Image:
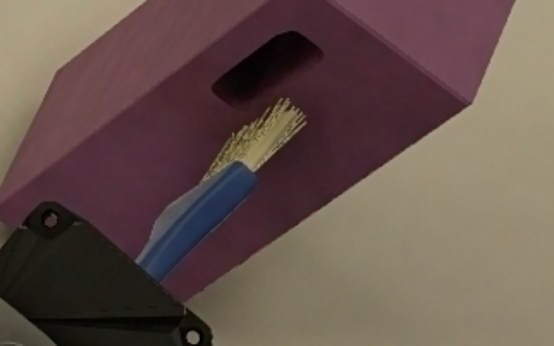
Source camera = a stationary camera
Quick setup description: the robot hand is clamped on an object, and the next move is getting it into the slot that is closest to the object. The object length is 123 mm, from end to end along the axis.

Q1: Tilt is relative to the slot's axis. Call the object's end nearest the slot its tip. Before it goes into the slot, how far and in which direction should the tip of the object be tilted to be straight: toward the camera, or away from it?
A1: 3° toward the camera

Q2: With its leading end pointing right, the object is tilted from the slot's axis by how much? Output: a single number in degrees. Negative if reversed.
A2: 12

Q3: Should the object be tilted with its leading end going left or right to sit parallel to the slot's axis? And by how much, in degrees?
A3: 12° left

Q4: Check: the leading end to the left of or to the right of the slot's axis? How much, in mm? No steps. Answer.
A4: 4 mm right

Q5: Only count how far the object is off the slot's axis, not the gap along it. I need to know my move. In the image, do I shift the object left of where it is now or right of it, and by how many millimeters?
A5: Left of it, 4 mm

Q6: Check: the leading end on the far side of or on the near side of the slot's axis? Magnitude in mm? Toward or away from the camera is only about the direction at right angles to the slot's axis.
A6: 11 mm to the far side

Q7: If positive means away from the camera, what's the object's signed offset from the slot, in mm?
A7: +11 mm

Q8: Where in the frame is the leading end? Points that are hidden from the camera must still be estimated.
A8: (269, 127)

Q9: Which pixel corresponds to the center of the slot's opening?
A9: (267, 71)

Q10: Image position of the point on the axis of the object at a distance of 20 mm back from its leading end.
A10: (202, 207)

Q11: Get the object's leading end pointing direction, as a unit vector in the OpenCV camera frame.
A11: [0.51, -0.57, 0.64]

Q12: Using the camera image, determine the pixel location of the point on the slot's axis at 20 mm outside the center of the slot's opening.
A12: (223, 168)

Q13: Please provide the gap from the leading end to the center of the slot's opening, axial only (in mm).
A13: 1

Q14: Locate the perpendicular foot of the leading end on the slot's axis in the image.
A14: (264, 77)

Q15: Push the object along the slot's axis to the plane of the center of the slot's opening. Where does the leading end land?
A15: (271, 121)

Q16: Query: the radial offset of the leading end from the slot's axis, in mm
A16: 11
